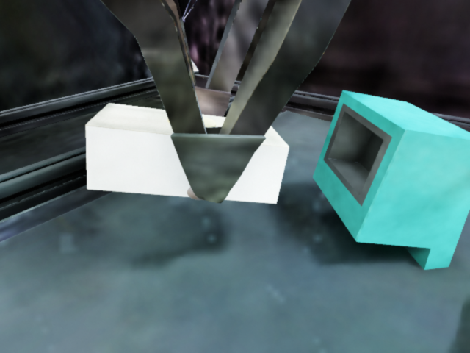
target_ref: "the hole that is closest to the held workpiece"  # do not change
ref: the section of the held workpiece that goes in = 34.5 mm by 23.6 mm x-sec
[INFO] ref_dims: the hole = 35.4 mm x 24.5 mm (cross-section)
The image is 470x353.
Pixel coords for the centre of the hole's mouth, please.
(351, 150)
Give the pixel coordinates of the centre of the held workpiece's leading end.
(272, 160)
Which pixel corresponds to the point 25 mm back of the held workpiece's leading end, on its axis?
(213, 154)
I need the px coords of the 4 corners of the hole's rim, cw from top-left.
(344, 111), (383, 139), (359, 195), (327, 158)
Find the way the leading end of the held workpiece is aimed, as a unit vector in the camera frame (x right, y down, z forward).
[0.98, 0.09, 0.18]
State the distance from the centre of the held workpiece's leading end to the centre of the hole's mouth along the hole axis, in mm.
35
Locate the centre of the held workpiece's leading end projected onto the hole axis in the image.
(276, 139)
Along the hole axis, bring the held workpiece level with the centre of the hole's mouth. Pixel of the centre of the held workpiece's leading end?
(346, 169)
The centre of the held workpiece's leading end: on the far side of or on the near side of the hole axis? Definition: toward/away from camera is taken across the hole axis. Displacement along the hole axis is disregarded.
far side
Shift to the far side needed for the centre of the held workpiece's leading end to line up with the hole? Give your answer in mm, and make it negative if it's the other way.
-1
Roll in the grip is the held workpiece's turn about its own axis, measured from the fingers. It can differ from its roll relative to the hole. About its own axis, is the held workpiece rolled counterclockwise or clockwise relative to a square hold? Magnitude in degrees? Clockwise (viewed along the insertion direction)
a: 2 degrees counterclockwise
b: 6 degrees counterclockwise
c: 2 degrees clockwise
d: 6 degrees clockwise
b
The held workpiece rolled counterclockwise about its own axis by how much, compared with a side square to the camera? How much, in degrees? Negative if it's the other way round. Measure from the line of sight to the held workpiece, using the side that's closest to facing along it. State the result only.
-19
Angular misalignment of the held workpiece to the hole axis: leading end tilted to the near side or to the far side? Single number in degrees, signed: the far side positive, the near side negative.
-1
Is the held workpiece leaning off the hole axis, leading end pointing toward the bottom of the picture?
no
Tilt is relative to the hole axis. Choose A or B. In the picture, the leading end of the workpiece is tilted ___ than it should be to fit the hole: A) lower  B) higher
B
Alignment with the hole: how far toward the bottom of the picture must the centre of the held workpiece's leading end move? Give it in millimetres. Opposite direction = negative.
-9
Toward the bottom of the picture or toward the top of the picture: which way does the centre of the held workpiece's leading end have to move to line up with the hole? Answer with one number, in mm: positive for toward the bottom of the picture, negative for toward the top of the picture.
-9
